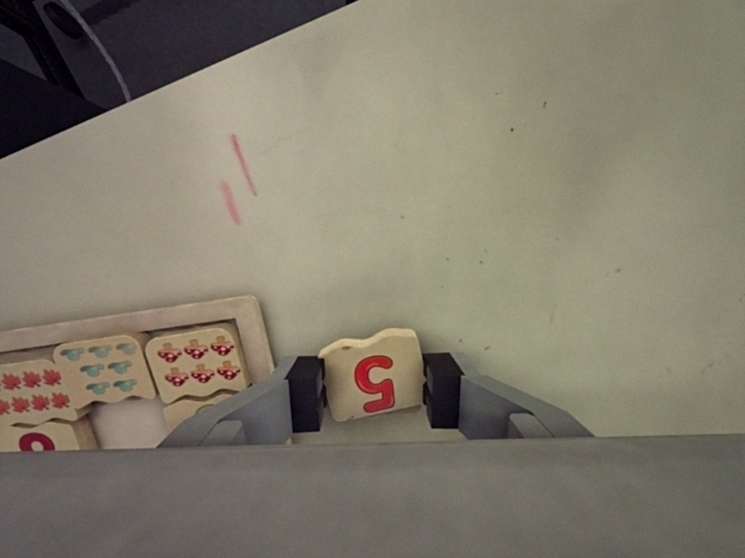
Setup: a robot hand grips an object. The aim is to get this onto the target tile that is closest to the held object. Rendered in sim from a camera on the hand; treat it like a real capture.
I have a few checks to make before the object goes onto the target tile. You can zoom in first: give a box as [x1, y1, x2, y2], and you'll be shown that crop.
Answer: [260, 280, 480, 500]
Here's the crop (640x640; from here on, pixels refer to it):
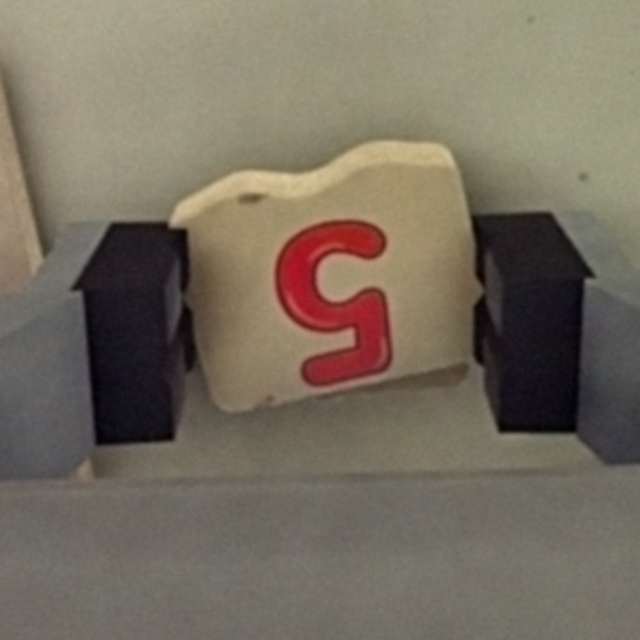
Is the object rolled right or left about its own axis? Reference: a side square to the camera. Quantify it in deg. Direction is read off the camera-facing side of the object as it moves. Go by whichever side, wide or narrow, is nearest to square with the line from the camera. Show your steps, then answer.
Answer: Across its leading end, its midline runs from (195, 288) to (466, 227)
Square to the camera, that would run from (191, 262) to (469, 253)
So it's rolled about 12° left
Answer: left, 12°
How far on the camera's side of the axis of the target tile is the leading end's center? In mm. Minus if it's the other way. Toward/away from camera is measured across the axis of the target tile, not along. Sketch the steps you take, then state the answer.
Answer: Leading end at (330, 258), target tile at (332, 306)
Gap along the axis ≈ 3.3 mm
Pushed straight on, it lands at (330, 245)
Its miss has a component of 61.0 px toward the camera
Scale that way ≈ 6.91 px/mm
Offset = 61.0 / 6.91 = 8.8 mm
Answer: 8.8
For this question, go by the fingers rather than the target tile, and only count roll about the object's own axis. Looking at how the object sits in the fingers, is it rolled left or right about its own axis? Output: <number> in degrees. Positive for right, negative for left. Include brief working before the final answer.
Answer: Across its leading end, its midline runs from (195, 288) to (466, 227)
Square in the fingers, that would run from (191, 261) to (469, 255)
So it's rolled about 12° left
Answer: -12
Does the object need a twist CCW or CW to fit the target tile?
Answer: It needs an 8° twist CW.
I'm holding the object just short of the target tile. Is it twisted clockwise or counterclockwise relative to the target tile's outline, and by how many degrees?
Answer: Counterclockwise, 8 degrees.
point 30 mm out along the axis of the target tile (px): (336, 501)
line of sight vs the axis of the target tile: 33°
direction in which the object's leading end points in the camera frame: [-0.01, -0.18, 0.98]
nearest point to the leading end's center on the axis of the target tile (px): (332, 321)
